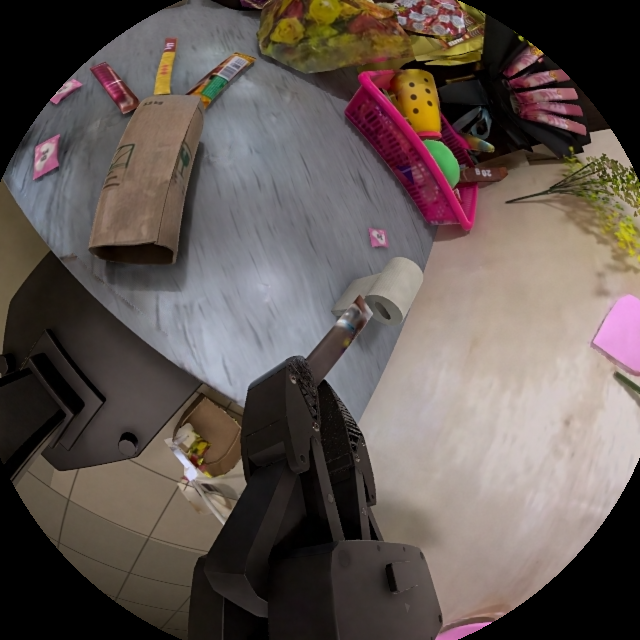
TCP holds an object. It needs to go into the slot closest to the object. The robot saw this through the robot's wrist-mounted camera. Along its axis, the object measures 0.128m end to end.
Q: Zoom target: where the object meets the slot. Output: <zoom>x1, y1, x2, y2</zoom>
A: <zoom>250, 240, 410, 400</zoom>
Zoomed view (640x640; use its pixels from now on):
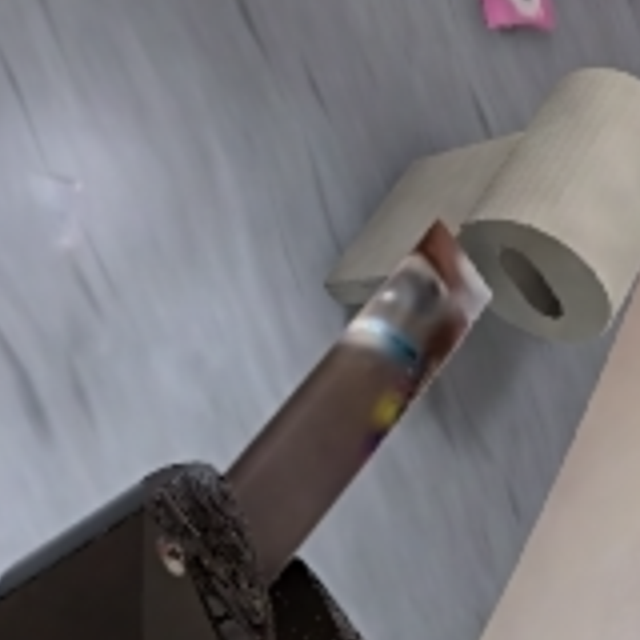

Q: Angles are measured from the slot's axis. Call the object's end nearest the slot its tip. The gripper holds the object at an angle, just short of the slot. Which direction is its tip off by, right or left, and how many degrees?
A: Right, 4 degrees

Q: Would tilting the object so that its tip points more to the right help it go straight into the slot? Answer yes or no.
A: no

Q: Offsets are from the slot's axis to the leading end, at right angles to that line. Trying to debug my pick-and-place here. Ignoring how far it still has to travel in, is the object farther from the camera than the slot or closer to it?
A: Closer

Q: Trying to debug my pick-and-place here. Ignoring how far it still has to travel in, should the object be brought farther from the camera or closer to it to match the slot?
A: Farther

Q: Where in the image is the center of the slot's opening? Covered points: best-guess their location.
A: (530, 283)

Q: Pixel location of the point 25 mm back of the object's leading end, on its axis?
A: (399, 341)

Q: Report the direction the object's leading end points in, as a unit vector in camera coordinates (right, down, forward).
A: [0.61, -0.70, 0.37]

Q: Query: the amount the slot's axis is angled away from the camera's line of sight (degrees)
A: 57

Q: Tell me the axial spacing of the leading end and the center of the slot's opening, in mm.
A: 6.6

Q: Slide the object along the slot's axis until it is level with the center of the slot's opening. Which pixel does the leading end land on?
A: (481, 235)

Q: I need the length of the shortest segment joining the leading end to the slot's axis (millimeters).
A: 15.5

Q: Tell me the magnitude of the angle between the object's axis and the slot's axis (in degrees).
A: 4
